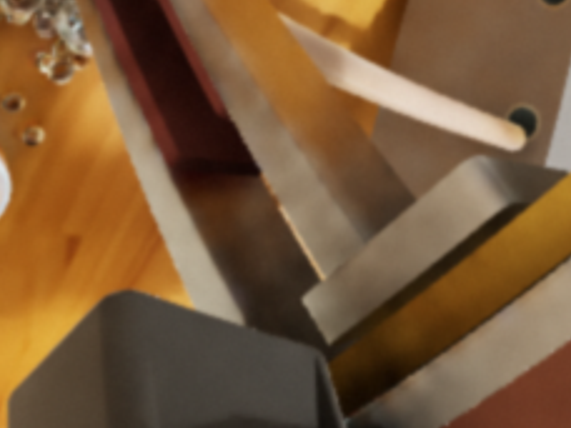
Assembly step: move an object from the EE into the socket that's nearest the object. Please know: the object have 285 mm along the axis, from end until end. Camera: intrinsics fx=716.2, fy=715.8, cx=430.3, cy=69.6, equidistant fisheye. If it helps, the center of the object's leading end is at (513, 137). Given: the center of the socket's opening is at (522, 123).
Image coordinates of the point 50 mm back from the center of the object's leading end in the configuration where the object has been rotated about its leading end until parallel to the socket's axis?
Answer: (420, 108)
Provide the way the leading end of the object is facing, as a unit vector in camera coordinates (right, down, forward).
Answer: [0.53, 0.24, 0.81]
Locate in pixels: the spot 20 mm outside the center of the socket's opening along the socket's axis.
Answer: (489, 111)
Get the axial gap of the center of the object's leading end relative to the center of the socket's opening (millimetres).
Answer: 2.7 mm
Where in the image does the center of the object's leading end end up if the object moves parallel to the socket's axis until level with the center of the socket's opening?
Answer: (518, 139)
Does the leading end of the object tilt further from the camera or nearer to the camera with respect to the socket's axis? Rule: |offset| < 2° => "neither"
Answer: further
